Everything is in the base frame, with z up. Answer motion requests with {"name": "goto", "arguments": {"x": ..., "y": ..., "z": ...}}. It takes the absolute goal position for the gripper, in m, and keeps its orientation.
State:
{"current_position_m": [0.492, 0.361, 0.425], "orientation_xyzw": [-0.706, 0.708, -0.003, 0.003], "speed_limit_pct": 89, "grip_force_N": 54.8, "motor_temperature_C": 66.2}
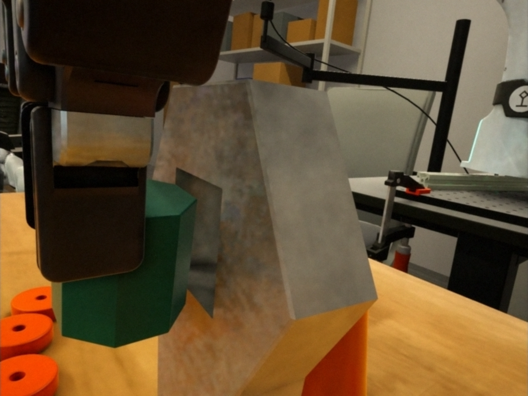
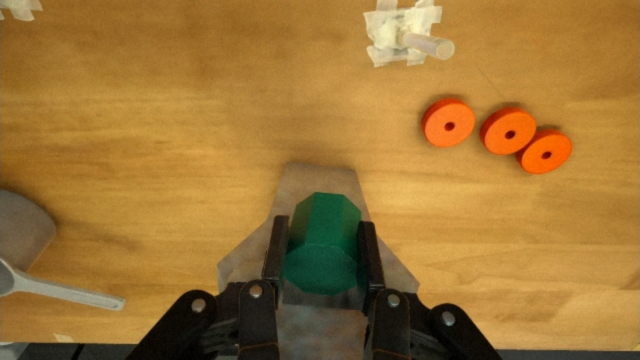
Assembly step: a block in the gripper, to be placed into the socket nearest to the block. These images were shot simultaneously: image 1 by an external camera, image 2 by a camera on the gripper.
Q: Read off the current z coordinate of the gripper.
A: 0.425 m
